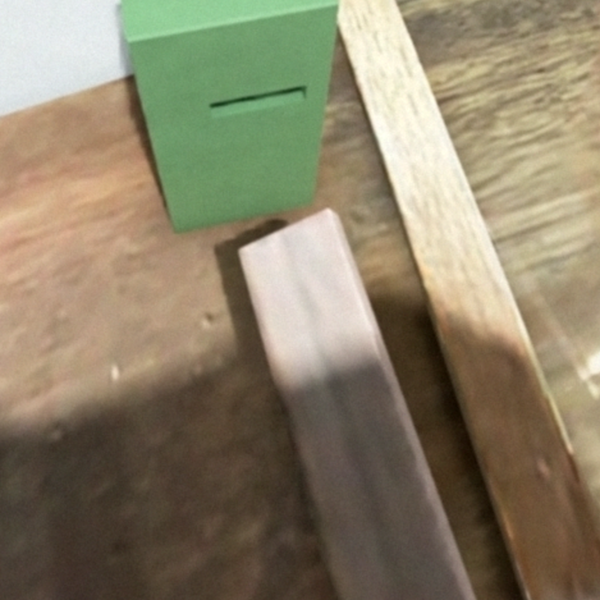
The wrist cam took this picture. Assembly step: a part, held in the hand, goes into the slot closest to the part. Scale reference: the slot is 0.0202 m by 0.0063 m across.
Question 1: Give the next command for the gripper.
Swing the part's tail end 4° left, pivoting on its leading end. Twist it 25° clockwise, as seen from its tail end. Shift the part 3 mm toward the camera. Then push it straight in.
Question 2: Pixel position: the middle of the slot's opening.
[258, 102]
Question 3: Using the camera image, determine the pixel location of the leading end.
[287, 230]
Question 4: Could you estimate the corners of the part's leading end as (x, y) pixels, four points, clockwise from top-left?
[236, 248], [328, 206], [337, 212], [248, 253]
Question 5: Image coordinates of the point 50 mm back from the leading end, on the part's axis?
[388, 552]
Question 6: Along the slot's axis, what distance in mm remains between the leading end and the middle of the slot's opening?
26 mm
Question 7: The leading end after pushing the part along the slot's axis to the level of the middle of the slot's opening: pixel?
[258, 109]
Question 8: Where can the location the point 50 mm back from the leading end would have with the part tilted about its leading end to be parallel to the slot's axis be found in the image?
[365, 560]
